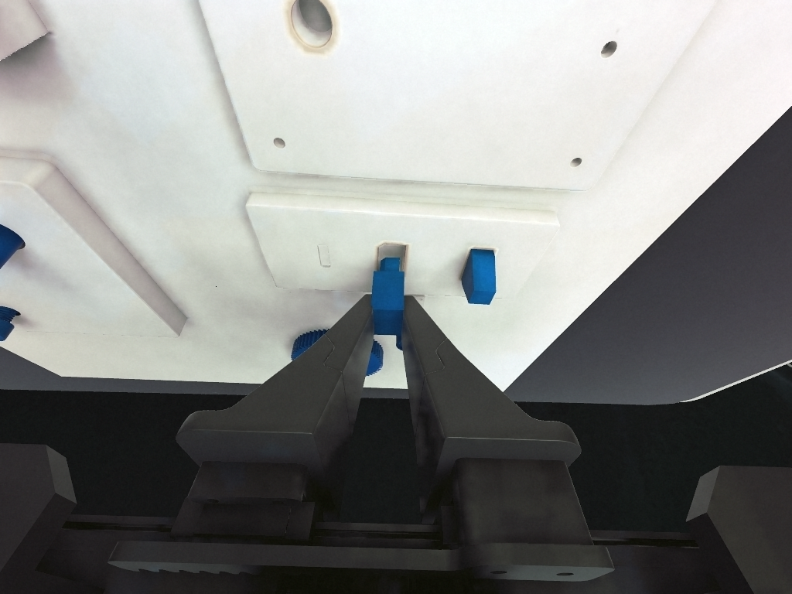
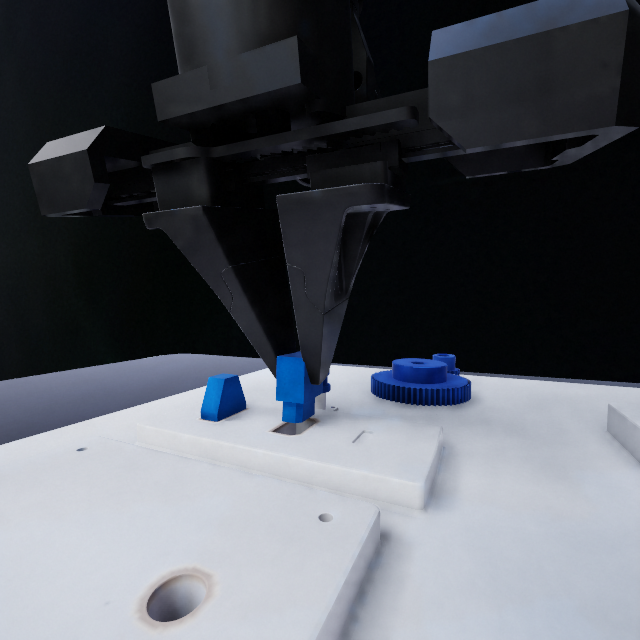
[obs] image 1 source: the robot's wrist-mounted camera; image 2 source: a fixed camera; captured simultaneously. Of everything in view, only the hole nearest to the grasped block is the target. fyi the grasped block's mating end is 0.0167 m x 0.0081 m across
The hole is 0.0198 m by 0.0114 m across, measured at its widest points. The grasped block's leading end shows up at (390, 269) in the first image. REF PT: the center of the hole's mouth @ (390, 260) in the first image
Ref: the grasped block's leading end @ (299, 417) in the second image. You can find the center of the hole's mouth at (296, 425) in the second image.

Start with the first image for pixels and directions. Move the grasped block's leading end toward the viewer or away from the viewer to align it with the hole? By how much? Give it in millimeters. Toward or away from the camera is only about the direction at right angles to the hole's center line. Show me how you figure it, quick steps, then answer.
The first image: leading end at (390, 269), hole at (390, 260)
The second image: leading end at (299, 417), hole at (296, 425)
Let g be the gap along the axis, d the offset away from the first image's camera, and s the offset to the right in the first image
s ≈ -0.2 mm
In the first image it looks 3.8 mm out along the axis: 0.76 g + 0.65 d = 3.8
In the second image it looks 3.2 mm out along the axis: 0.94 g + 0.29 d + 0.15 s = 3.2
Solving: g = 2.6 mm, d = 2.9 mm
Answer: 2.9 mm toward
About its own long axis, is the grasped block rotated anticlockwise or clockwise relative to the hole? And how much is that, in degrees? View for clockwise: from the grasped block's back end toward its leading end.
3° anticlockwise
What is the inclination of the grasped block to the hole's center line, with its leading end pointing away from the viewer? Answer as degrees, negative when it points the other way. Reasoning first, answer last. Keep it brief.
If it were straight, the grasped block would be seen about 51° from end-on
It's seen about 53° from end-on
Its back end leans 53 - 51 = 2° away from the viewer, so its leading end points toward the viewer
Answer: -2
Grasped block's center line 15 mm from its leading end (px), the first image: (388, 299)
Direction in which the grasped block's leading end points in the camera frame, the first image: [0.03, -0.85, 0.53]
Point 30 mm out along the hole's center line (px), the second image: (295, 351)
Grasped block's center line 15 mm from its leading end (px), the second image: (300, 380)
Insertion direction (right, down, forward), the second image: [0.00, 1.00, 0.04]
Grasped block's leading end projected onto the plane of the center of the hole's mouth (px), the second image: (299, 423)
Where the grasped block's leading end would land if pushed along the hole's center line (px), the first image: (390, 265)
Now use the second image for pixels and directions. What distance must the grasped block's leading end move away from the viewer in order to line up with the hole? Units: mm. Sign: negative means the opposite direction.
-2.5
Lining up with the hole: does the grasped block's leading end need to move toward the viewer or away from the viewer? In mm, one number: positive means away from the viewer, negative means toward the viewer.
-2.5
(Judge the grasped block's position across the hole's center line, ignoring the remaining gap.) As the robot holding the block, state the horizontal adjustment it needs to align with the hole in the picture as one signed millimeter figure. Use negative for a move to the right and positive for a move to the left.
+1.5 mm
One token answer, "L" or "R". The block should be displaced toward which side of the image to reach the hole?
L
